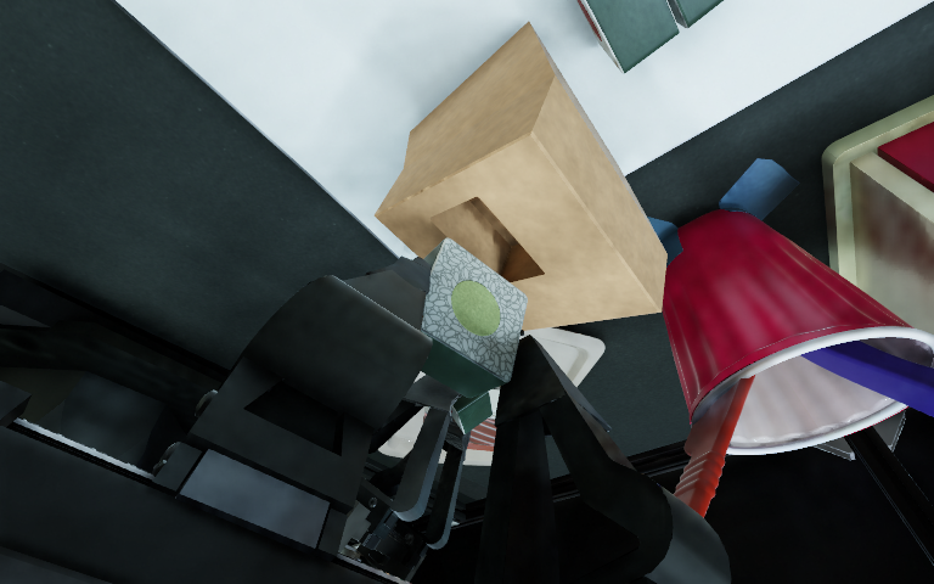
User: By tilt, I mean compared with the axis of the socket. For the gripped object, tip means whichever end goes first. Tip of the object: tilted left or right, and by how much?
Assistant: Left by 2°
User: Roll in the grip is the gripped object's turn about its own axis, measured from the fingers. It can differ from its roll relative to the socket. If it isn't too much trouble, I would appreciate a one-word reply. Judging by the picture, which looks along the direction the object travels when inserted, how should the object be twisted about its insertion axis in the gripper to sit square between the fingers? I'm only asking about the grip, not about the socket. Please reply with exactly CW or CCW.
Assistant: CW
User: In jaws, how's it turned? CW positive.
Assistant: -2°
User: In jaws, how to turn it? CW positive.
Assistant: +2°
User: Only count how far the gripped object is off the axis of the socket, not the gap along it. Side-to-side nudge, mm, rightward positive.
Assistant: 1 mm
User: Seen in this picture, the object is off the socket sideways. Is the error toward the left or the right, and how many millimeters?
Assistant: Toward the left, 1 mm
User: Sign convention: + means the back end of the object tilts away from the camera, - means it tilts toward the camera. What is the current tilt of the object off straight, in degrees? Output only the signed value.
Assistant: -8
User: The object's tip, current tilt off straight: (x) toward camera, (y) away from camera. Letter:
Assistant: y
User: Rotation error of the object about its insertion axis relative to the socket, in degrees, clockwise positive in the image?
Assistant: -14
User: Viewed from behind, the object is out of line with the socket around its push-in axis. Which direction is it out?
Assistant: Counterclockwise
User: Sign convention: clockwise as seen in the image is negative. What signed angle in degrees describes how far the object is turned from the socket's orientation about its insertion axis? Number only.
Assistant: 14
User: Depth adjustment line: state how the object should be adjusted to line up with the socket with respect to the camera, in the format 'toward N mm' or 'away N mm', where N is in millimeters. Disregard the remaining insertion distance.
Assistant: toward 4 mm
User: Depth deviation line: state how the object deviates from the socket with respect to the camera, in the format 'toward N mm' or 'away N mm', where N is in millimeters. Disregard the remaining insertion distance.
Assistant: away 4 mm
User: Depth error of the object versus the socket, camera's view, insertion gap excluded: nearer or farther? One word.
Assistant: farther
